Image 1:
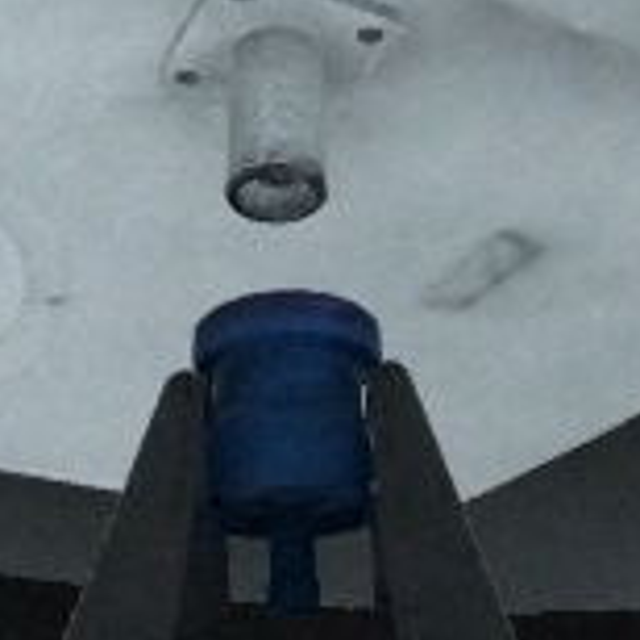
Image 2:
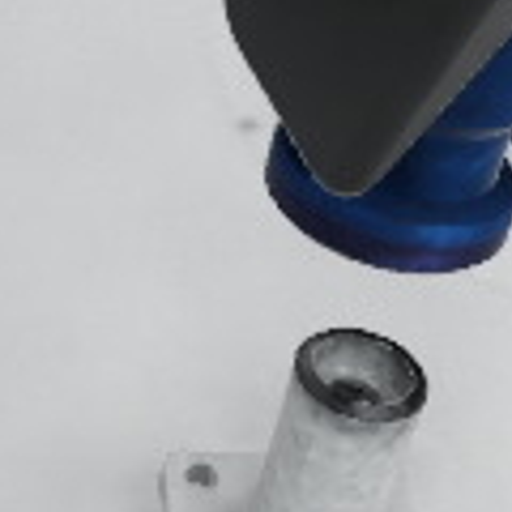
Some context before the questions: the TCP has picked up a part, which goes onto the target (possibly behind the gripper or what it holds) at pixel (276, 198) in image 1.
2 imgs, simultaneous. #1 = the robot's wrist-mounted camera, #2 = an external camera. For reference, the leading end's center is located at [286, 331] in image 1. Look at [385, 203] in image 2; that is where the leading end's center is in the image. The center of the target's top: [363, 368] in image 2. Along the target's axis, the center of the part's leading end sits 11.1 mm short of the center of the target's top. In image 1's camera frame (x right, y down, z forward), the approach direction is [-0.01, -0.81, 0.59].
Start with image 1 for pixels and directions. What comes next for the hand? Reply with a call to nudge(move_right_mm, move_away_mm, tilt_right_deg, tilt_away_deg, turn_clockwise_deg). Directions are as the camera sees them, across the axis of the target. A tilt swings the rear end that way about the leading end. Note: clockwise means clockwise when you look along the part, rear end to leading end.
nudge(-0.8, -1.7, -1, 0, 0)
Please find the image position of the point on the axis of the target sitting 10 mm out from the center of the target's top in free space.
[276, 308]
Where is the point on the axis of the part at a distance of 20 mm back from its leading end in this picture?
[293, 587]
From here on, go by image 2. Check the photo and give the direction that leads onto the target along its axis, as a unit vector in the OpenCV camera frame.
[-0.26, 0.85, 0.45]
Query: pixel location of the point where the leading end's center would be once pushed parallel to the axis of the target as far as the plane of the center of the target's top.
[337, 354]
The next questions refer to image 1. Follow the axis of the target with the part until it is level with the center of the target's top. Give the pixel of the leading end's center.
[285, 209]
